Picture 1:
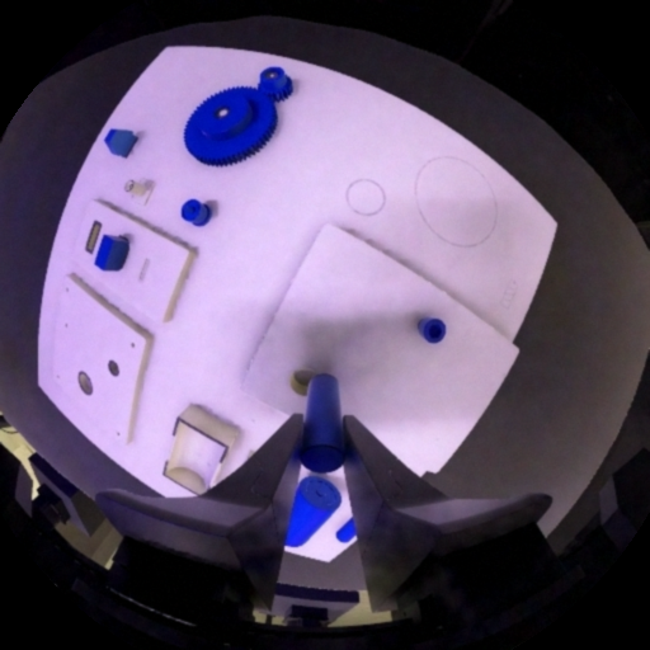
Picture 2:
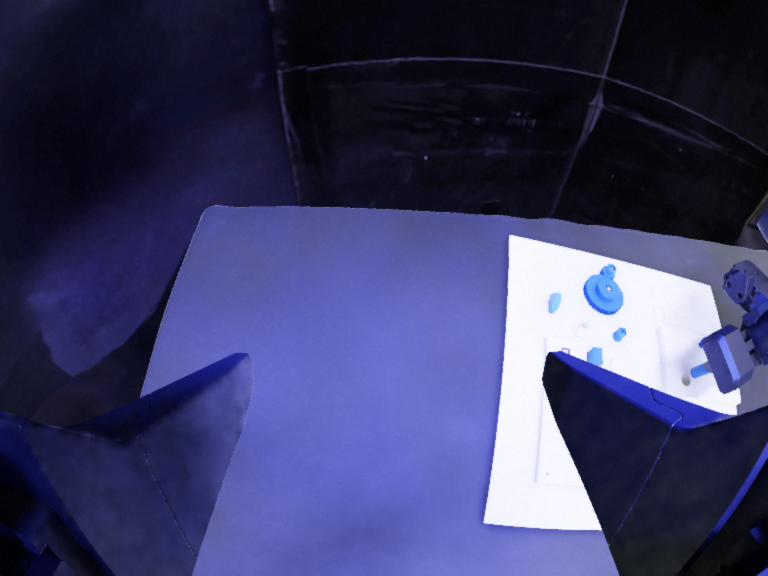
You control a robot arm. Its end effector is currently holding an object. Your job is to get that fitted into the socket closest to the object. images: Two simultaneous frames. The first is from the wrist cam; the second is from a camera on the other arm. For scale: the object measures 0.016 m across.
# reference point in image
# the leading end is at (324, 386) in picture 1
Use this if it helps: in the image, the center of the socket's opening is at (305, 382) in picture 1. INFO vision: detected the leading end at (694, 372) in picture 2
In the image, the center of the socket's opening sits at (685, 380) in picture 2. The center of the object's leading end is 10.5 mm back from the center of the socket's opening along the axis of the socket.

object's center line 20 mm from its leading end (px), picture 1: (323, 410)
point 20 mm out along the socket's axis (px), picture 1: (302, 397)
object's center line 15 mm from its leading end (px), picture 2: (701, 369)
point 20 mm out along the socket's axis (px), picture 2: (695, 374)
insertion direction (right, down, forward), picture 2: [-0.02, 0.56, 0.83]
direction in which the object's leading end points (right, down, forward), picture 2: [-0.05, 0.42, 0.91]
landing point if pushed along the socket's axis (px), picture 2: (689, 376)
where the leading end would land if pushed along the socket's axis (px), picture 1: (324, 379)
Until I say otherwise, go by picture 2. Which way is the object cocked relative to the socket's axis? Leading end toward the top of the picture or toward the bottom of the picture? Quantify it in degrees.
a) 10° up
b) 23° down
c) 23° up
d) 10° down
a
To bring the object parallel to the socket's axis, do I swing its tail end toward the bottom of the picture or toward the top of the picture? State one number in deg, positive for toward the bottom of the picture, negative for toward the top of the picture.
-10
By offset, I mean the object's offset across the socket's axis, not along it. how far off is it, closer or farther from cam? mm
farther, 10.5 mm
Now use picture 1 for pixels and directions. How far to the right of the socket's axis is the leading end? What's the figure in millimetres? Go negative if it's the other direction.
10.3
